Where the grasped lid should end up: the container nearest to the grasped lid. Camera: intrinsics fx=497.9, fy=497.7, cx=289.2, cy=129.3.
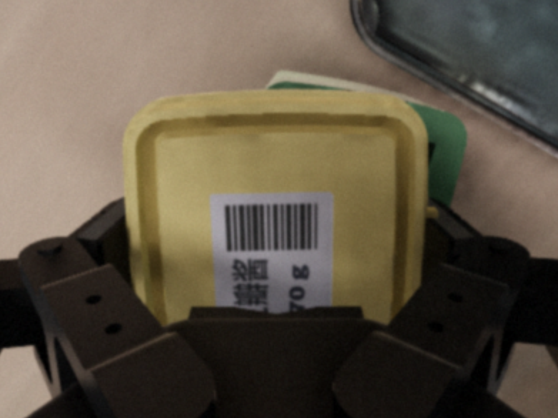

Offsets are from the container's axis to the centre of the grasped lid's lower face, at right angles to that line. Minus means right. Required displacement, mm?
-17.7 mm
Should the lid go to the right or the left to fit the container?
It should go to the right.
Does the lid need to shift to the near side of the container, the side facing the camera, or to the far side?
far
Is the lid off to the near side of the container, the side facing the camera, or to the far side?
near
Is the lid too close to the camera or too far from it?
Too close
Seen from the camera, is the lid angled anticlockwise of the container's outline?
Yes
